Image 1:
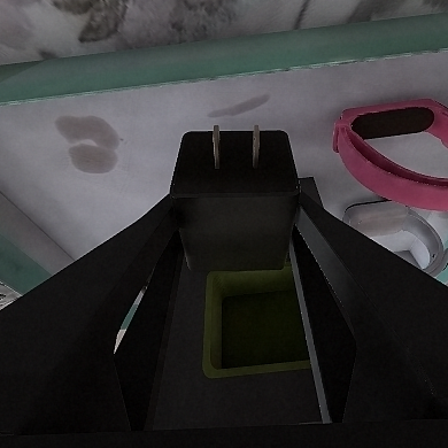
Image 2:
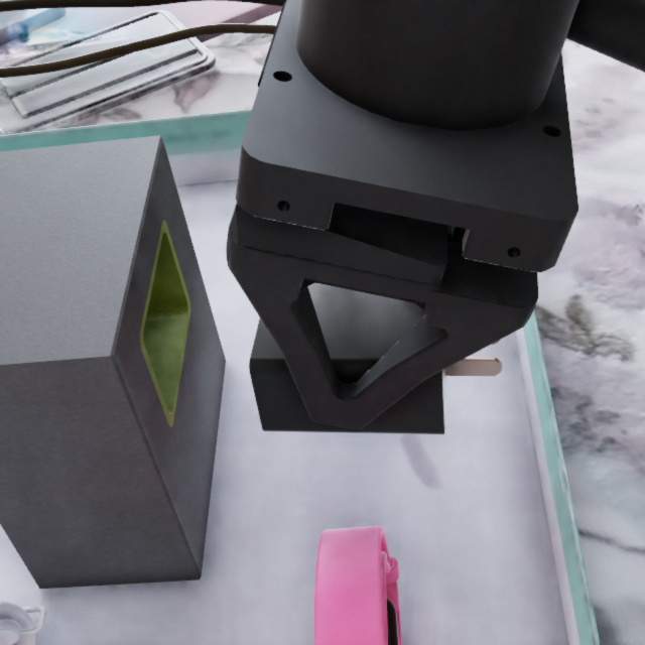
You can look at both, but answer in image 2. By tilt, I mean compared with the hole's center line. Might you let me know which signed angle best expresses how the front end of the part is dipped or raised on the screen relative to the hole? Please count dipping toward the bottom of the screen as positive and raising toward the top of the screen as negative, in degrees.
-5°

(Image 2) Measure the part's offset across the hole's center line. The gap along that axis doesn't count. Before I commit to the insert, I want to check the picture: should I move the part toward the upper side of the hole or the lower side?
Move it toward the upper side in the picture.

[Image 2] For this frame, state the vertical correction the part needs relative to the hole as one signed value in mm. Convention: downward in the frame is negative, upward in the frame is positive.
+10 mm

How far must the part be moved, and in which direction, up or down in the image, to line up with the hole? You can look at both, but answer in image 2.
10 mm up

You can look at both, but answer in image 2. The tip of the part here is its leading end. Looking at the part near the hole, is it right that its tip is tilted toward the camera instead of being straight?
No

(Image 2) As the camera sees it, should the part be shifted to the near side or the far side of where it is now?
the near side

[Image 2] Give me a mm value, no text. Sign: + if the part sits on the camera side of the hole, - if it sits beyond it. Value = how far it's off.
-20
